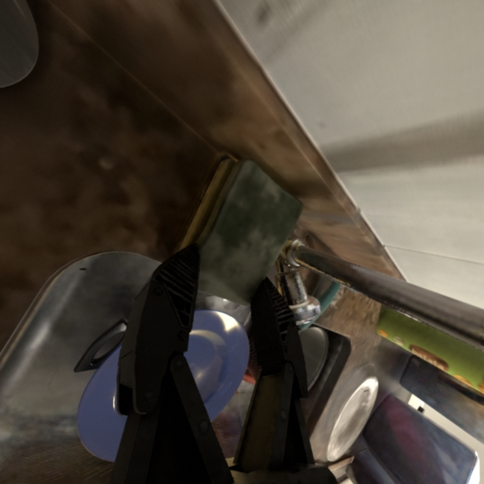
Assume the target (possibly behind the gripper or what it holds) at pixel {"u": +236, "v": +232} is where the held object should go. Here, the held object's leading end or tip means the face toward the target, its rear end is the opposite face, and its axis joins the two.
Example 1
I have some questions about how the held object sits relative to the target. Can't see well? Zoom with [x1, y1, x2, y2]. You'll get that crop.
[90, 80, 370, 360]
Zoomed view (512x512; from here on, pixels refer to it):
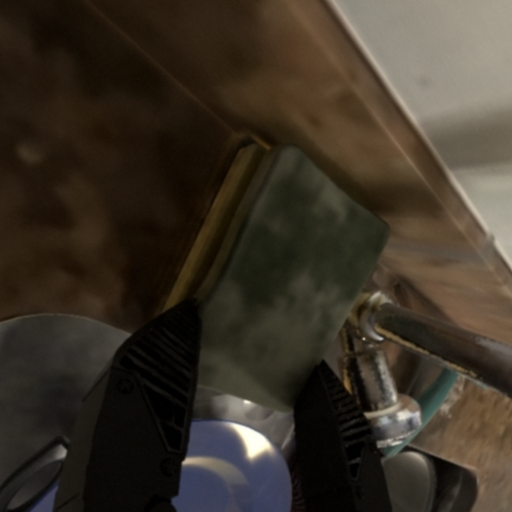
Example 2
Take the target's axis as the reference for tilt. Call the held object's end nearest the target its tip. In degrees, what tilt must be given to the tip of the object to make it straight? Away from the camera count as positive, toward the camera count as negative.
-2.9°
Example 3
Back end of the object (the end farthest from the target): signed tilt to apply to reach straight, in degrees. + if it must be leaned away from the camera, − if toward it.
2.9°
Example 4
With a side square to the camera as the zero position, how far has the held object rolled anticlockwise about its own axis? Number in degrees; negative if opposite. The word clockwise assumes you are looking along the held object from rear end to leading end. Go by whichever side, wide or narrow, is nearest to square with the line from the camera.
+4.7
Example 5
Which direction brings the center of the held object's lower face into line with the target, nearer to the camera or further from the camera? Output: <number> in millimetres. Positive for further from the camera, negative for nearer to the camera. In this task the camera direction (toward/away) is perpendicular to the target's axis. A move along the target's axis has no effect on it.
+3
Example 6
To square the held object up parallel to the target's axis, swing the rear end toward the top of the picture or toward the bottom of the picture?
up
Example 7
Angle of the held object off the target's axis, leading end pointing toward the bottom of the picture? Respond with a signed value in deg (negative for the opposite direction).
-5.9
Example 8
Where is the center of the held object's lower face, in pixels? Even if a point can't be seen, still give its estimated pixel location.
[273, 285]
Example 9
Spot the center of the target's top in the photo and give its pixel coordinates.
[268, 278]
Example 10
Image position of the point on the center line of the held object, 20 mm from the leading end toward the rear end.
[291, 297]
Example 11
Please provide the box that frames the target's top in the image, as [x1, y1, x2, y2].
[153, 139, 357, 389]
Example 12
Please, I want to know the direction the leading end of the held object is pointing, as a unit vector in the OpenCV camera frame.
[-0.43, -0.29, 0.86]
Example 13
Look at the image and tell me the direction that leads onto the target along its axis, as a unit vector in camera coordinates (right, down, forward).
[-0.50, -0.21, 0.84]
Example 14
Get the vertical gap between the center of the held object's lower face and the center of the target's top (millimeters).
11 mm
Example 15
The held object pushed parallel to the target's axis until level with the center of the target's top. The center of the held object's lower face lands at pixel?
[262, 281]
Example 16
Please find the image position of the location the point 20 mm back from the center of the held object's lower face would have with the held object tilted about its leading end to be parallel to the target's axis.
[295, 293]
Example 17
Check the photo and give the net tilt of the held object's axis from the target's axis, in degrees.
6.6°
